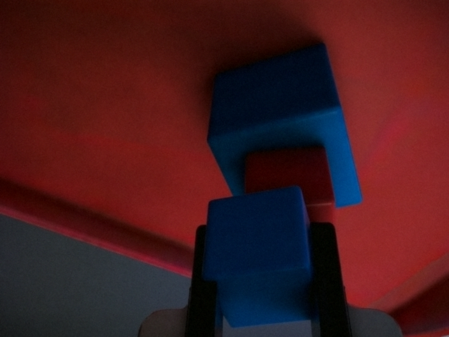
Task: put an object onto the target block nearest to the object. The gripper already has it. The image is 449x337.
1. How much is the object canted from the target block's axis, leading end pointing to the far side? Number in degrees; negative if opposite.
-3
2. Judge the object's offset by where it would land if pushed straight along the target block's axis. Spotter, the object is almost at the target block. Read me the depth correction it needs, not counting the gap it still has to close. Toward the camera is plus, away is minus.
-9.1 mm
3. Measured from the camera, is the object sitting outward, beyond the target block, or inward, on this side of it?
Inward
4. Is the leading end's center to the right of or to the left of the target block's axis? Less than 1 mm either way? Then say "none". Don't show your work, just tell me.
Left
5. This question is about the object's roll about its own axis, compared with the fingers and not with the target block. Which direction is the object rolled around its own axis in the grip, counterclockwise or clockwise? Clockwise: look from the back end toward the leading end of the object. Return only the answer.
Counterclockwise
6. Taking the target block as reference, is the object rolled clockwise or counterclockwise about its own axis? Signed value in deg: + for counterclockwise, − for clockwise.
8
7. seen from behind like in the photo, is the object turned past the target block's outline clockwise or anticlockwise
anticlockwise
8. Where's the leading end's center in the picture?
[263, 220]
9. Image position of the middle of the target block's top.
[291, 234]
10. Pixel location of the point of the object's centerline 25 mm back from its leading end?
[265, 287]
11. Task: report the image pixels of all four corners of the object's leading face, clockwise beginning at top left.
[207, 198], [299, 182], [315, 240], [232, 252]
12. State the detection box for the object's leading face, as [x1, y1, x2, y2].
[207, 182, 315, 252]
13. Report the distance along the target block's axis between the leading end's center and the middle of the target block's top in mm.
1.6 mm
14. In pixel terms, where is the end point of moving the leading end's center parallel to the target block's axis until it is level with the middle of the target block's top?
[263, 216]
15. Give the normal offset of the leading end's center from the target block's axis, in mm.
12.9 mm
